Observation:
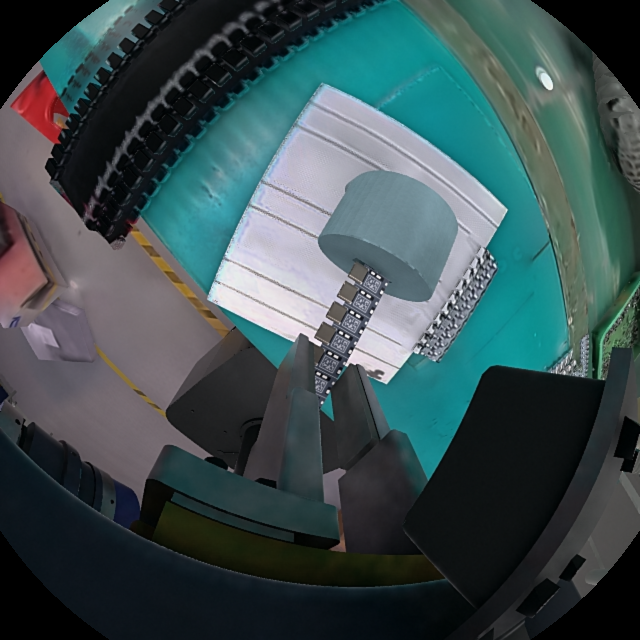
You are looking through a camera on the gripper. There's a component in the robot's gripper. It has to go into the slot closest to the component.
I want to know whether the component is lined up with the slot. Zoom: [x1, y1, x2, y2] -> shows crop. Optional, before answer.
[290, 220, 480, 410]
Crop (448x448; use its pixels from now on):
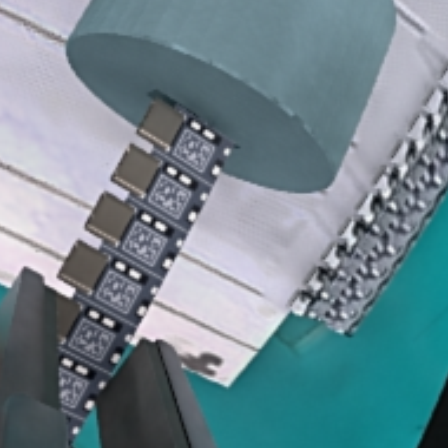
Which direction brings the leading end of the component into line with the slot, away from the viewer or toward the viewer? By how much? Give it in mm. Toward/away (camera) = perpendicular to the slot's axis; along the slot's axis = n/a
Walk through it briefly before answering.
Leading end at (197, 118), slot at (195, 120)
Gap along the axis ≈ 1.6 mm
Pushed straight in, it lands at (200, 111)
Its miss has a component of 9.9 px toward the viewer
Scale that way ≈ 1.45 px/mm
Offset = 9.9 / 1.45 = 6.8 mm
=> 6.8 mm away
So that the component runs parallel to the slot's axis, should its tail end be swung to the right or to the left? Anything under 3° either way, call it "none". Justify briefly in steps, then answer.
Leading end at (197, 118)
50 mm back along its center line: (83, 335)
If it were straight, that would be at (82, 334)
The difference has a component of 1.2 px to the right
At about 5.03 px/mm, that's 1.2 / 5.03 = 0.2 mm
Its tail end leans asin(0.2 / 50) = 0° that way
=> none
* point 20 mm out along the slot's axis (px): (154, 200)
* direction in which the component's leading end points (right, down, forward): [0.47, -0.88, 0.06]
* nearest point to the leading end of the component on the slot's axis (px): (192, 126)
